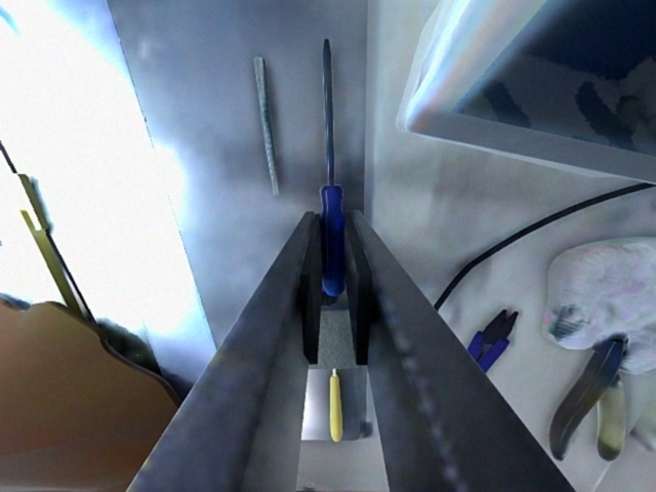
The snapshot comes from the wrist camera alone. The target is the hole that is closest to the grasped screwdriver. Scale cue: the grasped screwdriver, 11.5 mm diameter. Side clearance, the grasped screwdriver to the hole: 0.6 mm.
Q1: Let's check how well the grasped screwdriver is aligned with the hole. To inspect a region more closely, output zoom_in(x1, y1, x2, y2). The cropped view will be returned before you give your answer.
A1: zoom_in(290, 200, 410, 320)
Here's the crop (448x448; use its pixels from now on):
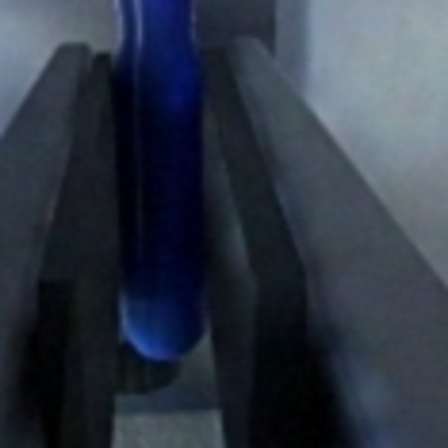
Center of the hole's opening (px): (135, 366)
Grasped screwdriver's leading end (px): (167, 342)
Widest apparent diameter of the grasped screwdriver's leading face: 74 px
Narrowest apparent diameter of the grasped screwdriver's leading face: 41 px
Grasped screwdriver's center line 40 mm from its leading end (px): (158, 38)
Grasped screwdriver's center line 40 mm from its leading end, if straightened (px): (157, 37)
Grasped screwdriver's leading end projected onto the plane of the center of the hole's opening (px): (168, 365)
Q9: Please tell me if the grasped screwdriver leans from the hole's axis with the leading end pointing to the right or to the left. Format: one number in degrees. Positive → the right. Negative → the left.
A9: 0
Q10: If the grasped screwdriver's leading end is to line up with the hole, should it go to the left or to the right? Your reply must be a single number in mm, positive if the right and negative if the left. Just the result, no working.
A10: -4
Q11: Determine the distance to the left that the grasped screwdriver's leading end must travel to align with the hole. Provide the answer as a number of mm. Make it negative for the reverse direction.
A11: 4
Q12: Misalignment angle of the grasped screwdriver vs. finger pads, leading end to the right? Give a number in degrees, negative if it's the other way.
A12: 0
